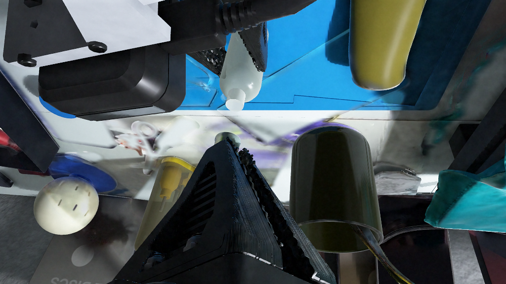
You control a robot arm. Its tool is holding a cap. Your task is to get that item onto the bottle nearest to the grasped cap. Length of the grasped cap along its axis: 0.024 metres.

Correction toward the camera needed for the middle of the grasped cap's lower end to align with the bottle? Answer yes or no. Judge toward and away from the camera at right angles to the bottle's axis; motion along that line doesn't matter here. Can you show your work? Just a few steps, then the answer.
Leading end at (228, 139), bottle at (234, 105)
Gap along the axis ≈ 21.9 mm
Pushed straight on, it lands at (234, 111)
Its miss has a component of 6.0 px away from the camera
Scale that way ≈ 1.11 px/mm
Offset = 6.0 / 1.11 = 5.4 mm
Answer: Yes
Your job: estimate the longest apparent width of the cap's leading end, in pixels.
26
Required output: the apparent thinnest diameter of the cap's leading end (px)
15
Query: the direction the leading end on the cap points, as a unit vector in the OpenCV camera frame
[0.12, -0.80, 0.59]
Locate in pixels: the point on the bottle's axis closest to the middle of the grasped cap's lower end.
(228, 134)
